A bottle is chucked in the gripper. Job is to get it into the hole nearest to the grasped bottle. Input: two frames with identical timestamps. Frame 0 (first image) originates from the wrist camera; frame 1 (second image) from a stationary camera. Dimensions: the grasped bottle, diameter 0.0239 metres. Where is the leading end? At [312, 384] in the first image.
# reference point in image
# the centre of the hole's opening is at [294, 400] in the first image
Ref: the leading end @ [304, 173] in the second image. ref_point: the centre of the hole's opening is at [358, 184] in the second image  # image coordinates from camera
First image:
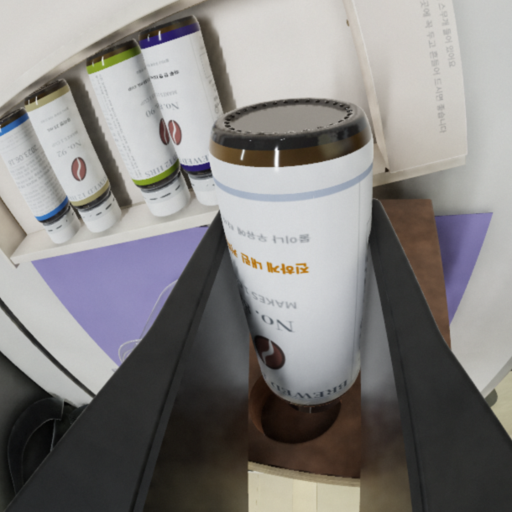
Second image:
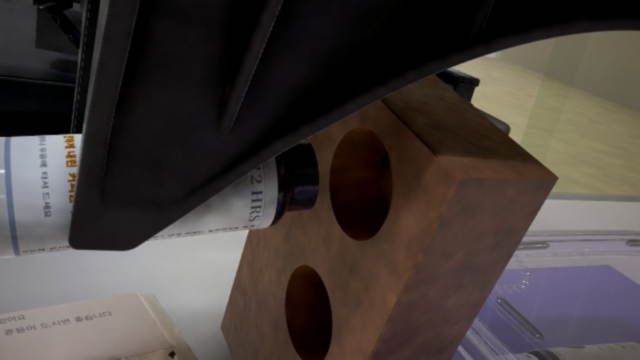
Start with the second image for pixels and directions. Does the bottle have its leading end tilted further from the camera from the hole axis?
no
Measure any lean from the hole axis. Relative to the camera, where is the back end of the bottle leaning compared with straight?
Away from the camera
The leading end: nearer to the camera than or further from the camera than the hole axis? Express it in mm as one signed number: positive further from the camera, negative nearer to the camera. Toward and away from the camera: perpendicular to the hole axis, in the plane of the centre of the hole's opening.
+6.3
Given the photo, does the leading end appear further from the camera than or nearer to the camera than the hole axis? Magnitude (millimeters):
further, 6.3 mm
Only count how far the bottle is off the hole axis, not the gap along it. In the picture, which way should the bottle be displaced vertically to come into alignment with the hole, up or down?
Down
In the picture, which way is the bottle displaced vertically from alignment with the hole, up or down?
Up
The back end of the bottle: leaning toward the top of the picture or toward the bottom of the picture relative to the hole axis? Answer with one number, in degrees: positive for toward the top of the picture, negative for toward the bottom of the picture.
-4
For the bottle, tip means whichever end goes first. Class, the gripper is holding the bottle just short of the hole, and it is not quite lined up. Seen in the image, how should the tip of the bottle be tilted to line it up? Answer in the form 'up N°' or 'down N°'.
down 4°
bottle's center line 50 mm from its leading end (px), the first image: [298, 231]
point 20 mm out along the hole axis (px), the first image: [281, 373]
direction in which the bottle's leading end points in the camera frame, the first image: [0.08, 0.89, 0.46]
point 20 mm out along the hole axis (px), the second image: [284, 184]
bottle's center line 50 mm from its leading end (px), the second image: [83, 190]
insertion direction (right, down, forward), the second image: [0.87, 0.00, 0.50]
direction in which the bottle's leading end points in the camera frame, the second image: [0.91, -0.08, 0.40]
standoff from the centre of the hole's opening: 11.4 mm
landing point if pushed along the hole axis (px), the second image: [344, 174]
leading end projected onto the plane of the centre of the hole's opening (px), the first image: [317, 398]
